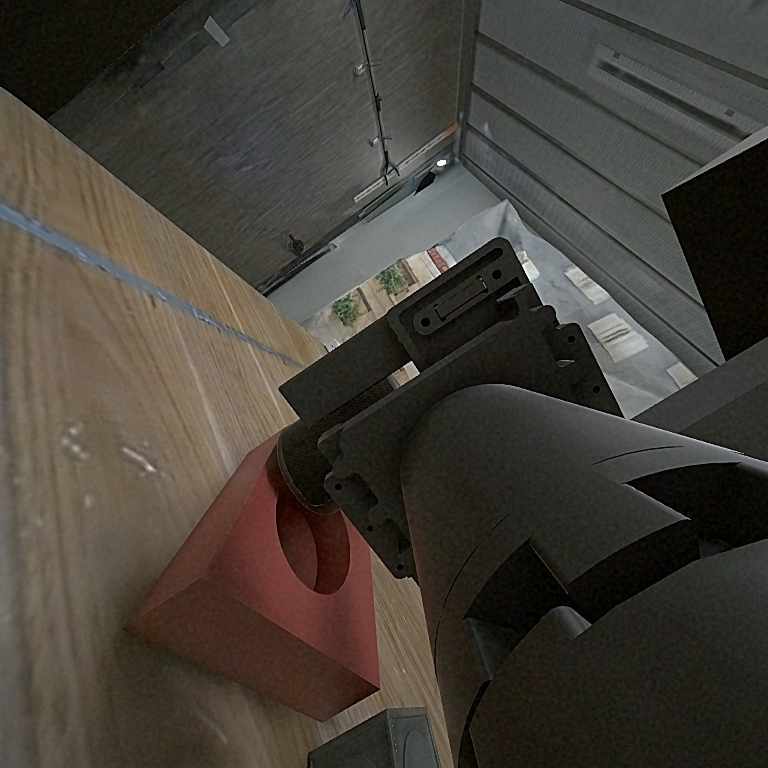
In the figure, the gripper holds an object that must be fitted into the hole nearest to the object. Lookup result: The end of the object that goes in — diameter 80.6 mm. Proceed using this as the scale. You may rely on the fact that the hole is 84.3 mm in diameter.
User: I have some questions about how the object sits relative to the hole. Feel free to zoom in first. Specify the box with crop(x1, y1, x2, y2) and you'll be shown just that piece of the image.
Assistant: crop(170, 330, 490, 650)
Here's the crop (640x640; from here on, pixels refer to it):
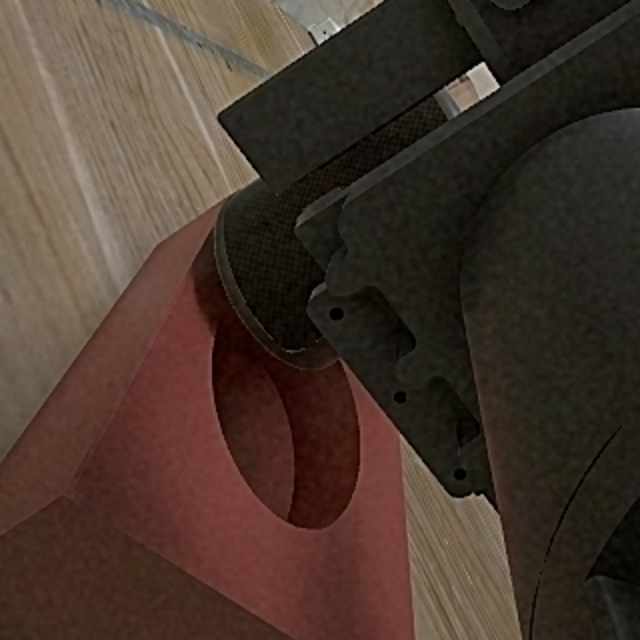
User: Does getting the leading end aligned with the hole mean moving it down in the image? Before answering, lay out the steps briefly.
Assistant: Leading end at [280, 277], hole at [295, 391]
Gap along the axis ≈ 10.1 mm
Pushed straight in, it lands at [260, 289]
Its miss has a component of 104.8 px up in the image
Scale that way ≈ 2.57 px/mm
Offset = 104.8 / 2.57 = 40.8 mm
Answer: yes
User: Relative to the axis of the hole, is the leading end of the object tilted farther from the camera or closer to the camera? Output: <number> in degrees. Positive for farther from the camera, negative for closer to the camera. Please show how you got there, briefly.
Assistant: Leading end at [280, 277]
10 mm back along its center line: [299, 264]
If it were straight, that would be at [299, 264]
The difference has a component of 0.1 px farther from the camera
At about 1.15 px/mm, that's 0.1 / 1.15 = 0.1 mm
Its rear end leans asin(0.1 / 10) = 1° that way, so its leading end points closer to the camera
Answer: -1
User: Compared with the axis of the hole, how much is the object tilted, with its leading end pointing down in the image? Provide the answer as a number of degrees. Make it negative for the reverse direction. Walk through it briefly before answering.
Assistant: Leading end at [280, 277]
10 mm back along its center line: [299, 264]
If it were straight, that would be at [299, 264]
The difference has a component of 0.2 px down in the image
At about 2.4 px/mm, that's 0.2 / 2.4 = 0.1 mm
Its rear end leans asin(0.1 / 10) = 1° that way, so its leading end points up in the image
Answer: -1
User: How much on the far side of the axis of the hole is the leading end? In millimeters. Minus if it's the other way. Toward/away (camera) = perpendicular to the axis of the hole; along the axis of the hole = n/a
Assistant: 9.6
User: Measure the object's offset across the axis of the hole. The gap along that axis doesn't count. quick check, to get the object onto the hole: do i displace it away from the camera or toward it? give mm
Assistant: toward the camera, 9.6 mm
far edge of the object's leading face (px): [317, 262]
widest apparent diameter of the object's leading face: 190 px
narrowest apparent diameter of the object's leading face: 98 px
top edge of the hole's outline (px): [246, 291]
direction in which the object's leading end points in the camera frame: [-0.83, 0.55, 0.06]
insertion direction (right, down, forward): [-0.83, 0.56, 0.07]
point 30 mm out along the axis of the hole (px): [359, 350]
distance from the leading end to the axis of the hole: 41.9 mm
